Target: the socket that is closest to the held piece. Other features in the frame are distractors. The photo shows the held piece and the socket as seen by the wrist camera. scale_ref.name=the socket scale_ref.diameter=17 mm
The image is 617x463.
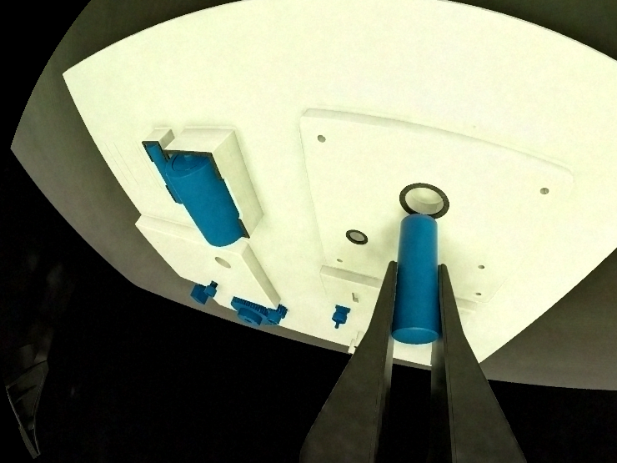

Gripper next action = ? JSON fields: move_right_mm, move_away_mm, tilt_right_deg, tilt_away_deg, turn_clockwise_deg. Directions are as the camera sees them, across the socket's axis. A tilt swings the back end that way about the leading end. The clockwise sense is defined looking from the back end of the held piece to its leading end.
{"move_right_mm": -0.5, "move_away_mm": -3.5, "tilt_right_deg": -10, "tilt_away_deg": 2, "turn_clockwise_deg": 0}
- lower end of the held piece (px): (418, 225)
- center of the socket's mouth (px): (424, 202)
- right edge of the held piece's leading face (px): (437, 228)
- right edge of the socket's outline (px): (443, 207)
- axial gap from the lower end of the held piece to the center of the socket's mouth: 11 mm
